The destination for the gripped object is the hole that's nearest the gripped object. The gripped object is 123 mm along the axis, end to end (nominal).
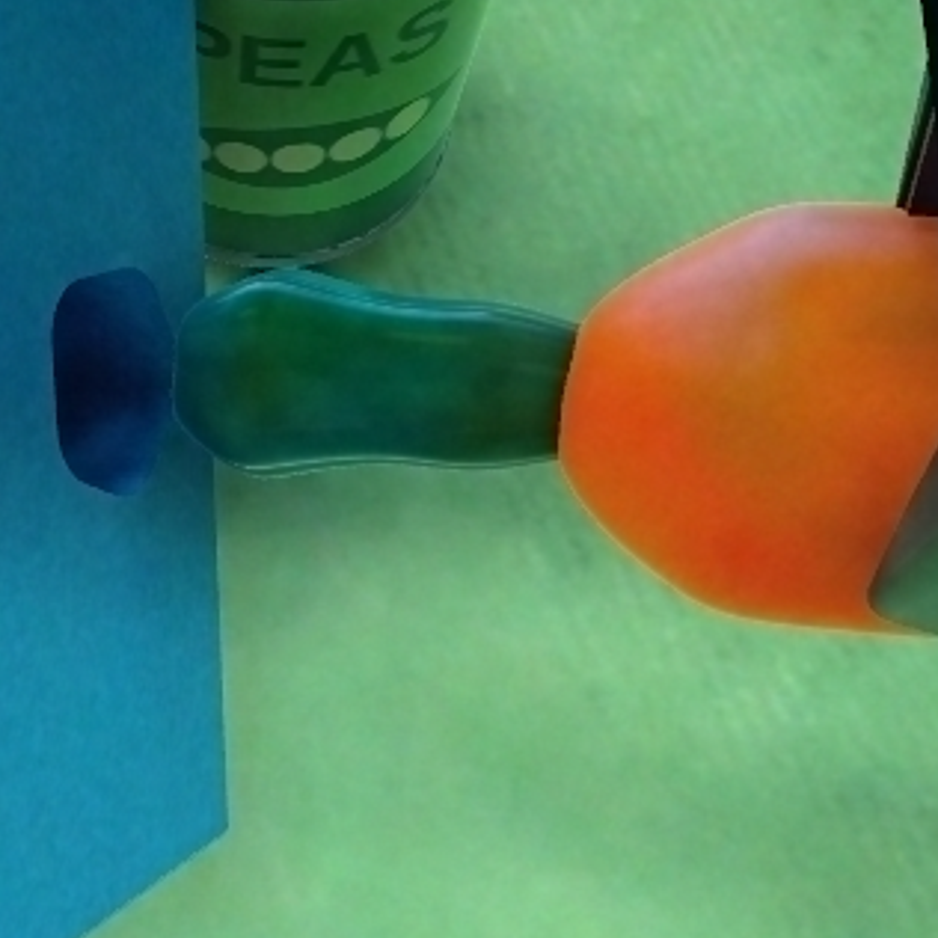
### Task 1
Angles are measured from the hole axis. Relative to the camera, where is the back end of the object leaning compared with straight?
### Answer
Away from the camera

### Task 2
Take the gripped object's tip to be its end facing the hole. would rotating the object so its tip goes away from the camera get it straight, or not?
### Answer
yes

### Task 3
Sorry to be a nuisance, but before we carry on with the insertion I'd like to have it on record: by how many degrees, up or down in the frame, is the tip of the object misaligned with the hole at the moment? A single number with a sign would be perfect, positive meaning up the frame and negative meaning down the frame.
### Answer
+4°

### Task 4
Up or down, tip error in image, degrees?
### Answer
Up 4°

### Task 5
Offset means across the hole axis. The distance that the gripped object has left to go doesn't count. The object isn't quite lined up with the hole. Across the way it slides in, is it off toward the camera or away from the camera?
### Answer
away

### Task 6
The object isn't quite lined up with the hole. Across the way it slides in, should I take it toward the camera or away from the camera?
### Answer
toward

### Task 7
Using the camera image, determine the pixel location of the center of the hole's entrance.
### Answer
(116, 377)

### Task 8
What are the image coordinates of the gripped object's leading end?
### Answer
(186, 366)

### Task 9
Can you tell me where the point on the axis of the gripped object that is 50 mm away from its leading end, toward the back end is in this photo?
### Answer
(881, 417)

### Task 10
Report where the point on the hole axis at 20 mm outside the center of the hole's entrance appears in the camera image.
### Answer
(350, 376)

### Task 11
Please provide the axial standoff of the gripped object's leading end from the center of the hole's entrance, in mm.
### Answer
2 mm

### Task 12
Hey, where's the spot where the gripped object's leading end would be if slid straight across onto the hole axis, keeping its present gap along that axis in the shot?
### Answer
(138, 377)

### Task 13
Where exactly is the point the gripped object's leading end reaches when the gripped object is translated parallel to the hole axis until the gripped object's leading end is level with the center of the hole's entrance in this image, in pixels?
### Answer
(164, 366)

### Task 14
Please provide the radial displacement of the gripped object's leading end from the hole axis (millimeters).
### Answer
7 mm
